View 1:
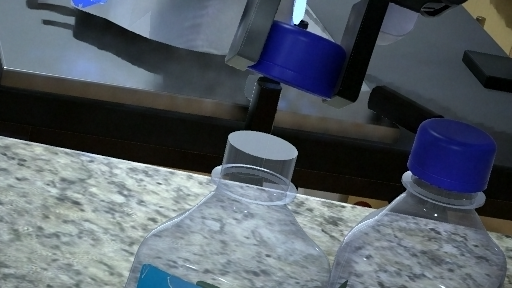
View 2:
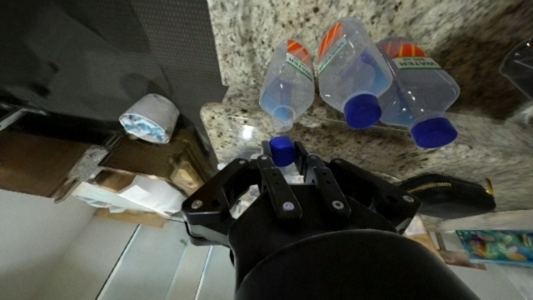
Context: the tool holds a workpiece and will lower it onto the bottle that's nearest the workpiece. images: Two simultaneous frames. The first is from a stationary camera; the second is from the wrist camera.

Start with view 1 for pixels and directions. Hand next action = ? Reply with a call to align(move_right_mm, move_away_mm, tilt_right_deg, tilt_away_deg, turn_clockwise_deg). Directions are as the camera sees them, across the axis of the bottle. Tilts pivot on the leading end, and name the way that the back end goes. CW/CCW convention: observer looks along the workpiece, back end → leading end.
align(-3.0, 8.7, -7, -19, 0)
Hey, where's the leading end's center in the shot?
(287, 84)
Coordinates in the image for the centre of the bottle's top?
(262, 144)
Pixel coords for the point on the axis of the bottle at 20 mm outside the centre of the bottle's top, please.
(276, 91)
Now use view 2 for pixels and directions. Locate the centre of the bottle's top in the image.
(282, 124)
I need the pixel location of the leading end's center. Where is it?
(280, 147)
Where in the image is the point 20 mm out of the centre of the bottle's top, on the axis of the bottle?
(280, 137)
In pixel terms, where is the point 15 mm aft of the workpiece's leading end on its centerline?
(282, 155)
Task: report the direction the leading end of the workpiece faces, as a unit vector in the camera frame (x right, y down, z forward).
[-0.06, -0.62, 0.78]
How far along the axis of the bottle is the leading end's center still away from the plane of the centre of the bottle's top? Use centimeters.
2.64 cm
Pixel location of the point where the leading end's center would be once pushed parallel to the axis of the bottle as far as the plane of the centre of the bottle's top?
(282, 130)
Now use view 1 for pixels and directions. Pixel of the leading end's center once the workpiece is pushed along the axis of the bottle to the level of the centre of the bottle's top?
(269, 155)
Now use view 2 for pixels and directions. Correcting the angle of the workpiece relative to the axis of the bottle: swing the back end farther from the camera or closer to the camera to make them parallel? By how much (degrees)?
Farther, 17°
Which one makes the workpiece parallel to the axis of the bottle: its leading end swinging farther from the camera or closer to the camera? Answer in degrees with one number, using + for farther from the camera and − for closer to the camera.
-17
